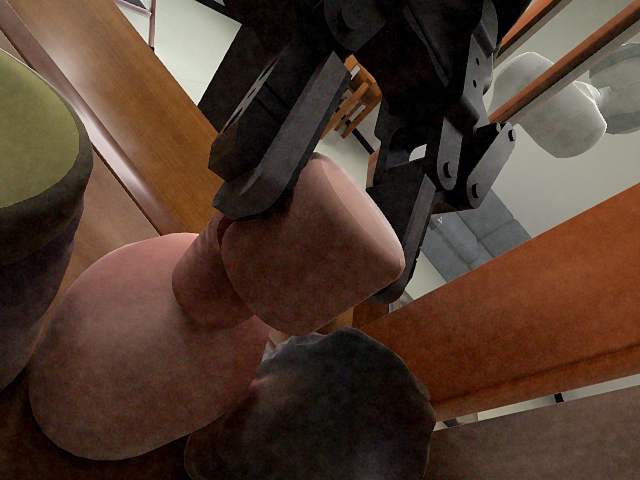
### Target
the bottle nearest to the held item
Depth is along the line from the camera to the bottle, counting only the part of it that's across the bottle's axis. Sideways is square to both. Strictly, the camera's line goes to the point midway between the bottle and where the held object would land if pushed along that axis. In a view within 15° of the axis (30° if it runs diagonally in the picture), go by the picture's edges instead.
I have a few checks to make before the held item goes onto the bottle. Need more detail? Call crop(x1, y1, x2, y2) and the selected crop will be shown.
crop(130, 160, 420, 450)
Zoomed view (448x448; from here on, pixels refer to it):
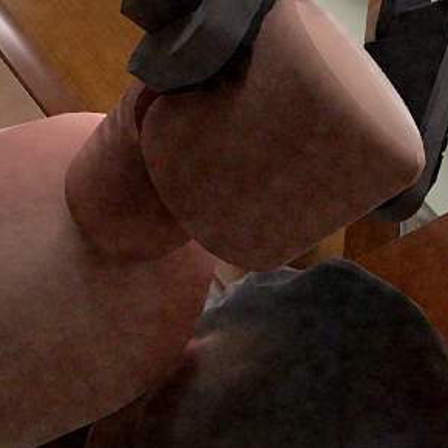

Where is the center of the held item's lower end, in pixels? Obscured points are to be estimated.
(229, 174)

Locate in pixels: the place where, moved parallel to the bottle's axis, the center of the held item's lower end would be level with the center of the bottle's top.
(210, 190)

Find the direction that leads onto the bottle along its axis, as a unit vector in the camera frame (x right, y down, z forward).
[-0.66, 0.54, 0.53]

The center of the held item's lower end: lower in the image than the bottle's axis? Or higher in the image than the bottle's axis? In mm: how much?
lower, 9 mm

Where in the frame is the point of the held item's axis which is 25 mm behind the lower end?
(347, 82)

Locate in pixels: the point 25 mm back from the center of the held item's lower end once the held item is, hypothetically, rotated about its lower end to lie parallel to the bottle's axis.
(337, 86)

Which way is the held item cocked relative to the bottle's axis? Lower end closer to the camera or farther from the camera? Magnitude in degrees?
closer, 10 deg

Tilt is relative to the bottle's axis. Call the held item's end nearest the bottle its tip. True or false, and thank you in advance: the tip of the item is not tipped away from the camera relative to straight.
True

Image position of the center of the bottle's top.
(200, 132)

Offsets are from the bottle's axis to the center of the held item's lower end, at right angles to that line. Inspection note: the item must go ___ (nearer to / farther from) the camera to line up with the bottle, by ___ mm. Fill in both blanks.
Farther from, 8 mm

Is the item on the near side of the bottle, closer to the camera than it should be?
Yes
